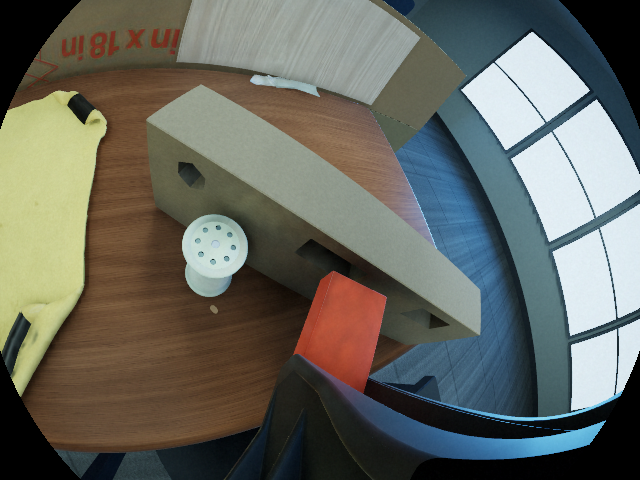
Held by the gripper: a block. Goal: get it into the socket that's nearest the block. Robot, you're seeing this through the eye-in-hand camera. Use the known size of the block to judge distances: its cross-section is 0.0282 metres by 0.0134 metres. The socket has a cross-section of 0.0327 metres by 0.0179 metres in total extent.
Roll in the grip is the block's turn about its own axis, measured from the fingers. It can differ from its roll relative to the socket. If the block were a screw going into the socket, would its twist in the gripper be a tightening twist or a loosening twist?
It would be a loosening twist of 5 degrees.

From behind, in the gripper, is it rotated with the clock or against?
against

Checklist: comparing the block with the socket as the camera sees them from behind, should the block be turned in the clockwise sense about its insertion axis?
Yes

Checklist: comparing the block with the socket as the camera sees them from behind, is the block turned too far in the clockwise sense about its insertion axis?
No

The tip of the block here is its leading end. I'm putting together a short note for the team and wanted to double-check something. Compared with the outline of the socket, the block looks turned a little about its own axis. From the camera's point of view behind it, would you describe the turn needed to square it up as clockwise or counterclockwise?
Clockwise

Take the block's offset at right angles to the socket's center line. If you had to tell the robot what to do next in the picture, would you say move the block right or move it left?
I'd say move it left.

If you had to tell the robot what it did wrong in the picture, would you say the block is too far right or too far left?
I'd say it's too far right.
